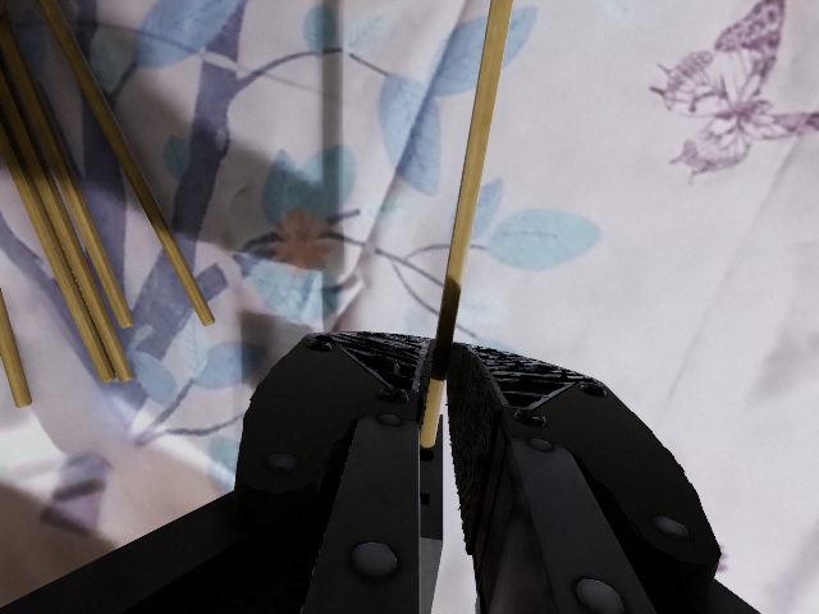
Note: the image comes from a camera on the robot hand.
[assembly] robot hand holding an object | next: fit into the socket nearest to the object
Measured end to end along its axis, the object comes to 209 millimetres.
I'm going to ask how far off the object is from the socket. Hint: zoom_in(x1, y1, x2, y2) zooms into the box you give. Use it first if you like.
zoom_in(360, 360, 490, 490)
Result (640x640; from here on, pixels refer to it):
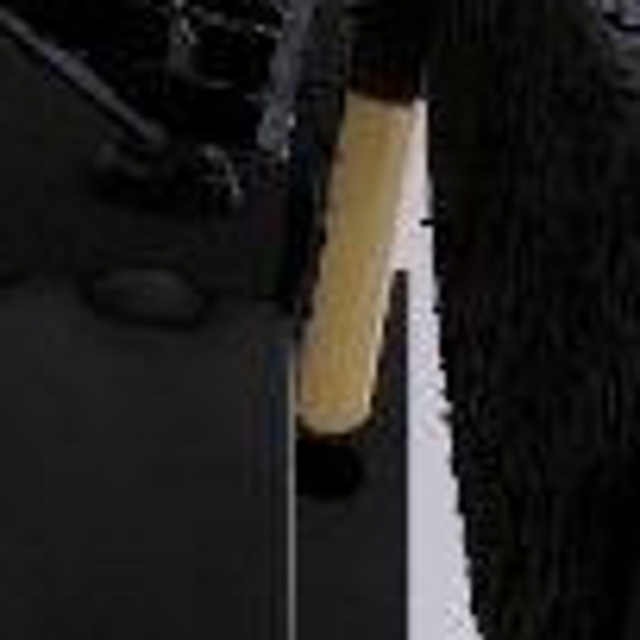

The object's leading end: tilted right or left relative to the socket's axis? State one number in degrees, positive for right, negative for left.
-1

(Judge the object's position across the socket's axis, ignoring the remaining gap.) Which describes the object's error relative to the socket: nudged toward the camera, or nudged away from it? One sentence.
It's nudged away from the camera.

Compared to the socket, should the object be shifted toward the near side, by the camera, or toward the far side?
Toward the near side, 3.3 mm.

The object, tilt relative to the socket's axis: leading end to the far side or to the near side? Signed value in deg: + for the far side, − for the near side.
-6

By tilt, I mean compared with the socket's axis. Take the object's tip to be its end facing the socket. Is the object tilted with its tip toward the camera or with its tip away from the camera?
It's tilted 6° with its tip toward the camera.
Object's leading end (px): (325, 417)
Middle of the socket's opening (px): (317, 468)
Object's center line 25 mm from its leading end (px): (386, 61)
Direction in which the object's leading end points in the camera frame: [-0.15, 0.97, 0.21]
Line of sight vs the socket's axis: 54°
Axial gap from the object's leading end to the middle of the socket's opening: 1.6 mm
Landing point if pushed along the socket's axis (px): (322, 437)
